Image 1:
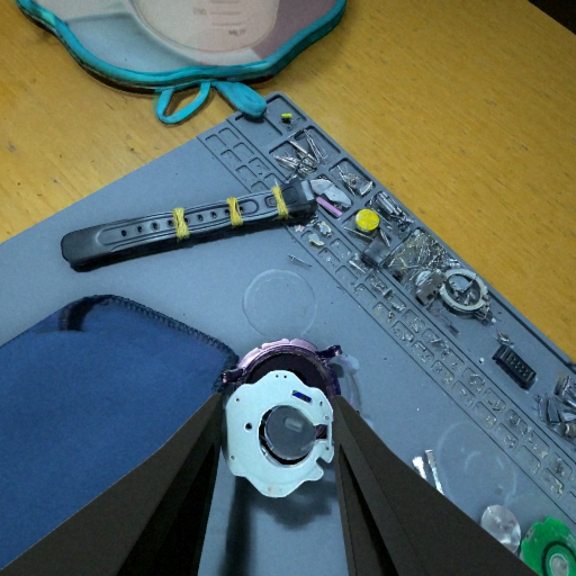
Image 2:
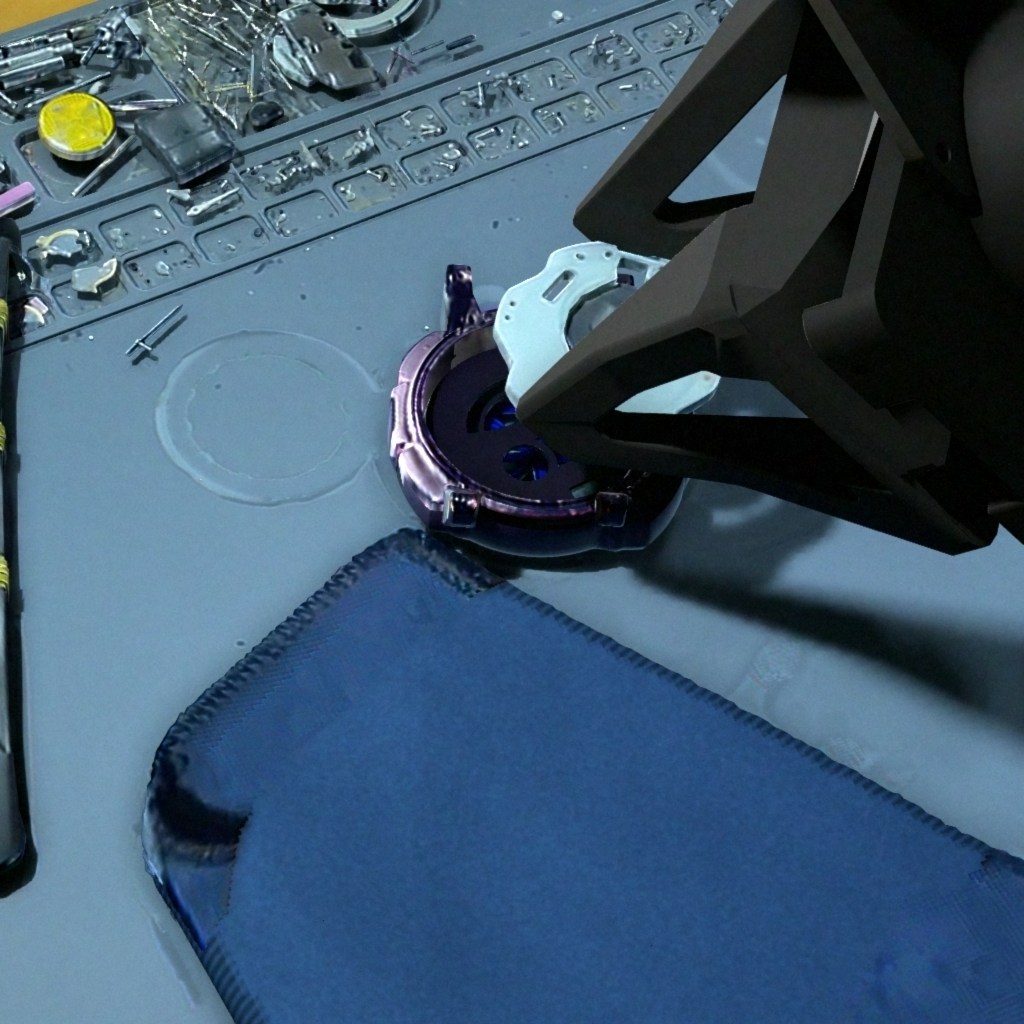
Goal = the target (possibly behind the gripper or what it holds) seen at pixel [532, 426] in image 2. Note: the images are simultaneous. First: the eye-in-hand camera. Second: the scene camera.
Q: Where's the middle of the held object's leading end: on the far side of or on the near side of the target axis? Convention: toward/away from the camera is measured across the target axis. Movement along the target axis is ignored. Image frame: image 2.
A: near side
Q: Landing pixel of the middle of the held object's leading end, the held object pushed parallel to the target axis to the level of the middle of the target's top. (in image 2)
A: (587, 473)
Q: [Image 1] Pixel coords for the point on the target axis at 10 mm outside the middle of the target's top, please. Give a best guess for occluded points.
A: (289, 394)
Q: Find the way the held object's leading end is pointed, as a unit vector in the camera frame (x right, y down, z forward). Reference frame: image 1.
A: [0.01, 0.29, 0.96]
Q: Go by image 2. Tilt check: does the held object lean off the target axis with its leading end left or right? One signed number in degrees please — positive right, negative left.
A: -1.4
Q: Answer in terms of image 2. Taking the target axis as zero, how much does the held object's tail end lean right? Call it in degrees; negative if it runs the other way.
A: 1.4
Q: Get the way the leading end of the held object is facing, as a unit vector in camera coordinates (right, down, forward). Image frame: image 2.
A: [-0.09, 0.48, 0.87]
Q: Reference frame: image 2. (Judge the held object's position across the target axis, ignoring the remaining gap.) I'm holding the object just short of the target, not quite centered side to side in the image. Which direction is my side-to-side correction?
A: Leftward.
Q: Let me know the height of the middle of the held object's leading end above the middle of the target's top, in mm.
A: 33.2 mm
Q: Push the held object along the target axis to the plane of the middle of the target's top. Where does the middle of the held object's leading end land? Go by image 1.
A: (270, 421)
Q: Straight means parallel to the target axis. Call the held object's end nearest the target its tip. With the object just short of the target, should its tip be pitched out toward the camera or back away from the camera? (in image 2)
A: Out toward the camera
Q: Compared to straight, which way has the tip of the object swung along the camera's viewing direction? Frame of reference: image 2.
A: Away from the camera
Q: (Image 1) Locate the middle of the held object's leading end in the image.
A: (278, 429)
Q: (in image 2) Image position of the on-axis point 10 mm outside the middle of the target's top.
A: (538, 390)
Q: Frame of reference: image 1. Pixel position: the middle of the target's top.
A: (286, 394)
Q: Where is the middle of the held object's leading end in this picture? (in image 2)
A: (607, 350)
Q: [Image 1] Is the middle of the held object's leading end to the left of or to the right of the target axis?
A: left
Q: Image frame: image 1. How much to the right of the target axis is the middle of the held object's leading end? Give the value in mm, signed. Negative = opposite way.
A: -7.4
